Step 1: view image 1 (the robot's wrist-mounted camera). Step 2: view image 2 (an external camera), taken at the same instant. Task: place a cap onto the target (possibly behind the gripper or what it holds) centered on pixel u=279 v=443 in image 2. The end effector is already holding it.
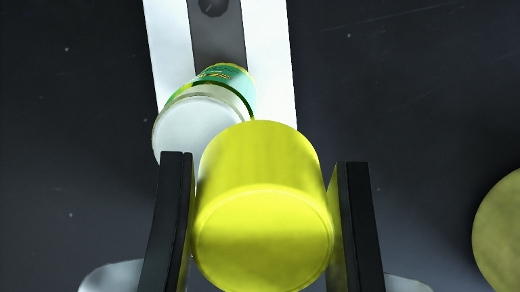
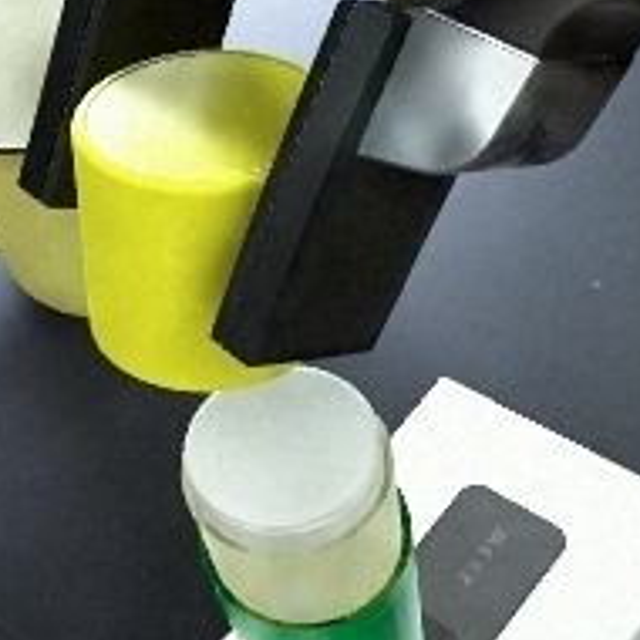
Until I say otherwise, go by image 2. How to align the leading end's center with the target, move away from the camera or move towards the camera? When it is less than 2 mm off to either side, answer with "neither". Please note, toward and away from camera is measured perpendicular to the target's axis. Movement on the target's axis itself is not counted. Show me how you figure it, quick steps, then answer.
Image 2: leading end at [207, 311], target at [279, 443]
Image 1: leading end at [259, 173], target at [198, 144]
Let g be the gap along the axis, d the offset away from image 2's camera, and s the offset to the right in image 2
s ≈ -3.9 mm
In image 2 it looks 18.8 mm out along the axis: 0.52 g + 0.85 d + 0.02 s = 18.8
In image 1 it looks 16.8 mm across the axis (right is positive): 1.0 d - 0.06 s = 16.8
Solving: g = 9.2 mm, d = 16.6 mm
So: Towards
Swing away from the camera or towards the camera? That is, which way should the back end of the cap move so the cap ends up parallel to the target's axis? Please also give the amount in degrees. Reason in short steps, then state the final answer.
Leading end at [207, 311]
20 mm back along its center line: [205, 179]
If it were straight, that would be at [174, 206]
The difference has a component of 21.2 px away from the camera
At about 6.17 px/mm, that's 21.2 / 6.17 = 3.4 mm
Its back end leans asin(3.4 / 20) = 10° that way, so its leading end points towards the camera
So: Towards, 10°
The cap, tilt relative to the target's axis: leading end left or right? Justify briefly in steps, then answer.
Leading end at [207, 311]
20 mm back along its center line: [205, 179]
If it were straight, that would be at [174, 206]
The difference has a component of 38.1 px right
At about 8.8 px/mm, that's 38.1 / 8.8 = 4.3 mm
Its back end leans asin(4.3 / 20) = 12° that way, so its leading end points left
So: Left
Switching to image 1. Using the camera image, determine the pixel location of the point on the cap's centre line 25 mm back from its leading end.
[262, 235]
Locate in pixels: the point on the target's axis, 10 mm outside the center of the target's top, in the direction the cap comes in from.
[194, 153]
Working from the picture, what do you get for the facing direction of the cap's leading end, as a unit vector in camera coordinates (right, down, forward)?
[-0.03, -0.47, 0.88]
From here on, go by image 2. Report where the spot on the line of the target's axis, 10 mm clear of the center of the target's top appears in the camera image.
[267, 401]
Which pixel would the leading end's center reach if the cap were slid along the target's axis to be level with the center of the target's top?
[219, 351]
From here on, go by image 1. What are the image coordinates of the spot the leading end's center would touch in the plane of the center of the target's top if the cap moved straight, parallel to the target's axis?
[259, 164]
